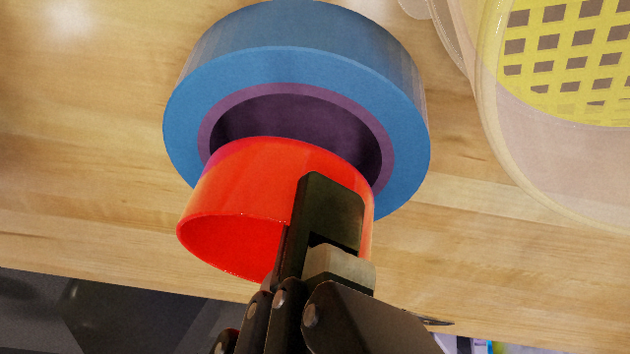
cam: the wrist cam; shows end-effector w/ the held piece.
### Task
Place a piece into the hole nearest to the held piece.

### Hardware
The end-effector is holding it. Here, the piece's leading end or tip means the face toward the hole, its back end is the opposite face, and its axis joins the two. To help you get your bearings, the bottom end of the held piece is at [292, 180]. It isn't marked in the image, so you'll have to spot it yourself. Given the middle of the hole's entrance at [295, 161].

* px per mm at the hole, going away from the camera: 1.6
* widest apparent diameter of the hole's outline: 173 px
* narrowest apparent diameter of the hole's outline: 116 px
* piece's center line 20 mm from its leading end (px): [280, 224]
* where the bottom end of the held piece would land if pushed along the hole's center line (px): [294, 165]

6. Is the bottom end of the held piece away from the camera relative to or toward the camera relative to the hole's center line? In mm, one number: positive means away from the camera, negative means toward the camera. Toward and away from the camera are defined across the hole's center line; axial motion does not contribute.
+3.0
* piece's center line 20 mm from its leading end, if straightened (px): [286, 220]
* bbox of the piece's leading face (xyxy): [217, 132, 369, 217]
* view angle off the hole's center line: 49°

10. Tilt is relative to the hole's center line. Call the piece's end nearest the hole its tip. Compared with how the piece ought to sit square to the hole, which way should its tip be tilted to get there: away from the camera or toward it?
Away from the camera
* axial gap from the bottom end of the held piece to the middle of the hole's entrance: 8.2 mm

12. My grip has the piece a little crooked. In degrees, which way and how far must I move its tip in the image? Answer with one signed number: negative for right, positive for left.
5°
